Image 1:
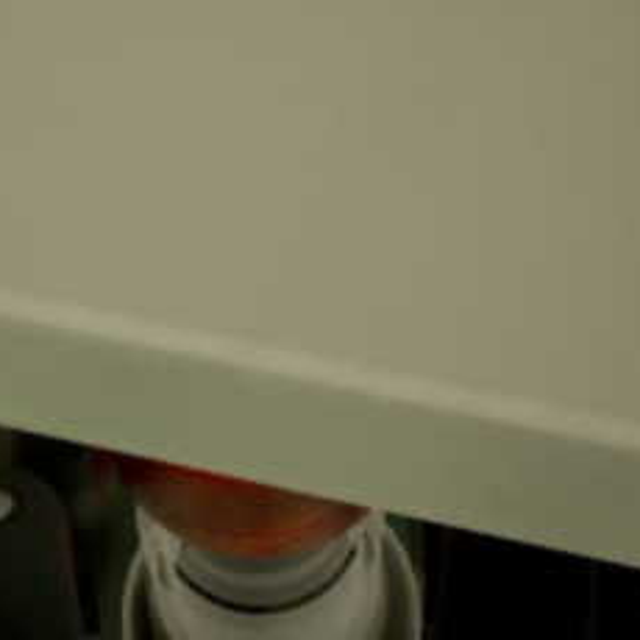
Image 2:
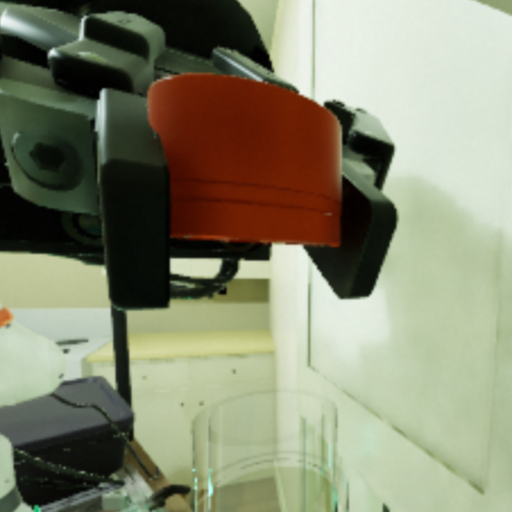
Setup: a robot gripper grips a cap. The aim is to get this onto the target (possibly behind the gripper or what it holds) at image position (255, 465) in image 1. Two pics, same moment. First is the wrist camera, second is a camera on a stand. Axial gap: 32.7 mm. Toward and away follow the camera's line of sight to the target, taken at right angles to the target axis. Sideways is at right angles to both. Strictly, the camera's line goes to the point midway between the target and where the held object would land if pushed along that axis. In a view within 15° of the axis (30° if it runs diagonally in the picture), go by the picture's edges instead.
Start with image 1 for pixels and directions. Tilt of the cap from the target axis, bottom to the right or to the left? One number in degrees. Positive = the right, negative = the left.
-1

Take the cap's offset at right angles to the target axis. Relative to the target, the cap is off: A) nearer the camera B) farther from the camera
A

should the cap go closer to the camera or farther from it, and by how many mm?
farther from the camera, 4.1 mm

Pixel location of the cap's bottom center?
x=256, y=407

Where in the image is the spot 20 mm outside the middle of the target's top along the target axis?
x=249, y=410

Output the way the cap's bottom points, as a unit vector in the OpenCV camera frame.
[0.06, 0.48, 0.88]

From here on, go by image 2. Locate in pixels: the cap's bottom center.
x=255, y=242

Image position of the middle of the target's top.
x=269, y=412

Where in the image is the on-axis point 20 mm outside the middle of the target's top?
x=268, y=310

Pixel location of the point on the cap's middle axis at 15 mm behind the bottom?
x=254, y=158

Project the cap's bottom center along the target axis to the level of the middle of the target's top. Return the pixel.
x=257, y=406

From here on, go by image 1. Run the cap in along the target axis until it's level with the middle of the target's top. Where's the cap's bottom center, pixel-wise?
x=265, y=498
